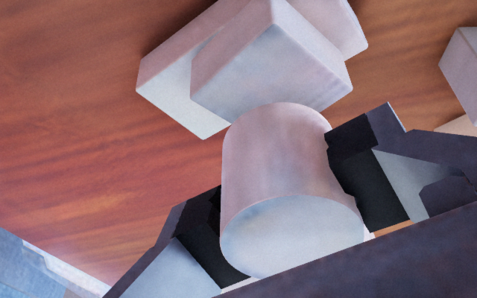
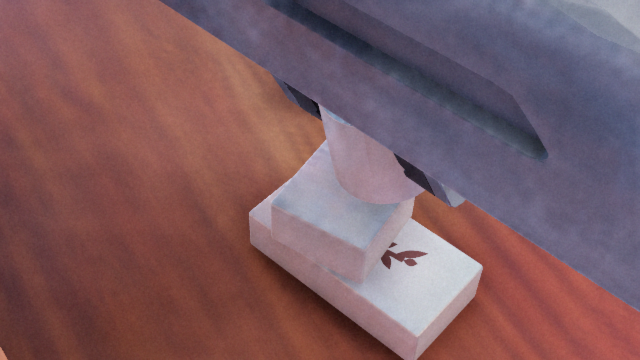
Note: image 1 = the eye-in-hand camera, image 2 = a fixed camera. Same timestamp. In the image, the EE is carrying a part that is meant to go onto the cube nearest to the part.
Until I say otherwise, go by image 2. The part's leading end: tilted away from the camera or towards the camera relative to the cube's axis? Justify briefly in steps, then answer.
Leading end at (387, 160)
10 mm back along its center line: (383, 136)
If it were straight, that would be at (390, 134)
The difference has a component of 2.4 px towards the camera
At about 2.75 px/mm, that's 2.4 / 2.75 = 0.9 mm
Its tail end leans asin(0.9 / 10) = 5° that way, so its leading end points away from the camera
Answer: away
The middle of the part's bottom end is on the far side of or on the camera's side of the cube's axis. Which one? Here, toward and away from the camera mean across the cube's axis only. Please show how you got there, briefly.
Image 2: leading end at (387, 160), cube at (345, 190)
Image 1: leading end at (278, 148), cube at (271, 94)
Let g be the gap along the axis, d the offset away from image 2's camera, and s the offset to the right in image 2
s ≈ 10.4 mm
In image 2 it looks 8.8 mm out along the axis: 0.66 g + 0.75 d - 0.03 s = 8.8
In image 1 it looks -0.2 mm across the axis (right is positive): 0.89 d - 0.45 s = -0.2
Solving: g = 8.1 mm, d = 5.0 mm
Answer: far side
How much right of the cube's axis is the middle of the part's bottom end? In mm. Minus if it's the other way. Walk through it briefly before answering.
Leading end at (387, 160), cube at (345, 190)
Gap along the axis ≈ 8.0 mm
Pushed straight on, it lands at (384, 180)
Its miss has a component of 38.4 px right
Scale that way ≈ 3.69 px/mm
Offset = 38.4 / 3.69 = 10.4 mm
Answer: 10.4
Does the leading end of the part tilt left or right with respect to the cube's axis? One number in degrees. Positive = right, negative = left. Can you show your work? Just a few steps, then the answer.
Leading end at (387, 160)
10 mm back along its center line: (383, 136)
If it were straight, that would be at (390, 134)
The difference has a component of 6.8 px left
At about 3.9 px/mm, that's 6.8 / 3.9 = 1.7 mm
Its tail end leans asin(1.7 / 10) = 10° that way, so its leading end points right
Answer: 10
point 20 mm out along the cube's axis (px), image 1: (280, 158)
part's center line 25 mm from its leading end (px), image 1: (289, 225)
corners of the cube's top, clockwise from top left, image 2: (327, 136), (419, 179), (365, 252), (268, 202)
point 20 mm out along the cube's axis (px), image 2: (349, 138)
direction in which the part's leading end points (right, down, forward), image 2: [0.16, 0.61, 0.78]
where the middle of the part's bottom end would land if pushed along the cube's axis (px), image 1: (275, 125)
